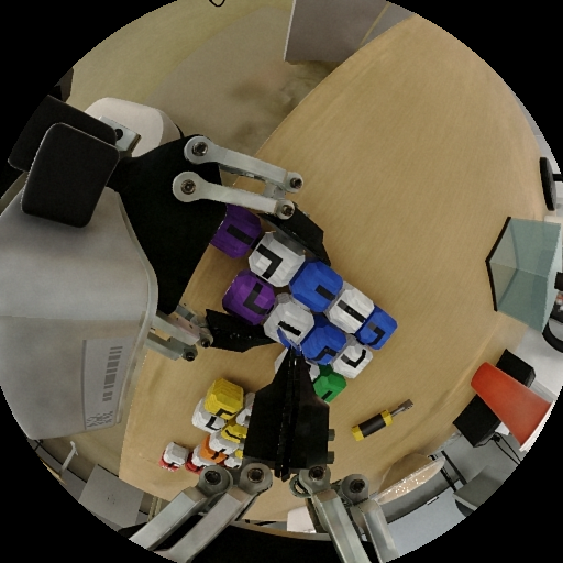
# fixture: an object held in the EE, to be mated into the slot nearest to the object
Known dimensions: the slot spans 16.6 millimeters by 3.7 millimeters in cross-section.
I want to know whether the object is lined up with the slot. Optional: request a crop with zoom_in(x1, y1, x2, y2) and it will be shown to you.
zoom_in(240, 280, 350, 390)
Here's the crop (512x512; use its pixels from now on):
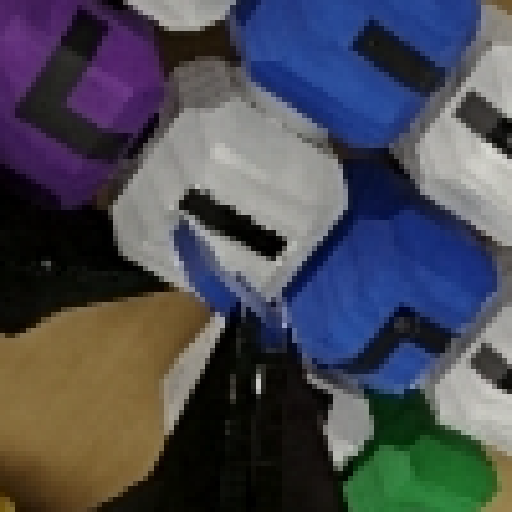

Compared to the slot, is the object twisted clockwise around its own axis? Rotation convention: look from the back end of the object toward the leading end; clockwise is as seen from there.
Yes

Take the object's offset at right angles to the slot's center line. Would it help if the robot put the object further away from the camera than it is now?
No

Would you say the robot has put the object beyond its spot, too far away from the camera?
Yes

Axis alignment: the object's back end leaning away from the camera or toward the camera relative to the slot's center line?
Toward

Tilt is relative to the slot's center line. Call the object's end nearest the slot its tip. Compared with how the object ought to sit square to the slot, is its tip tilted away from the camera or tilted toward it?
Away from the camera
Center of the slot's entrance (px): [234, 226]
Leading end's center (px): [213, 259]
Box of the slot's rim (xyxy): [176, 186, 290, 264]
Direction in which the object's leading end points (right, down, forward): [-0.15, -0.08, 0.99]
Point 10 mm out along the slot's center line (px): [244, 261]
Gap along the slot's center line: 3 mm
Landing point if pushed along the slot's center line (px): [211, 249]
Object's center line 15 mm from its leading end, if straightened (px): [226, 317]
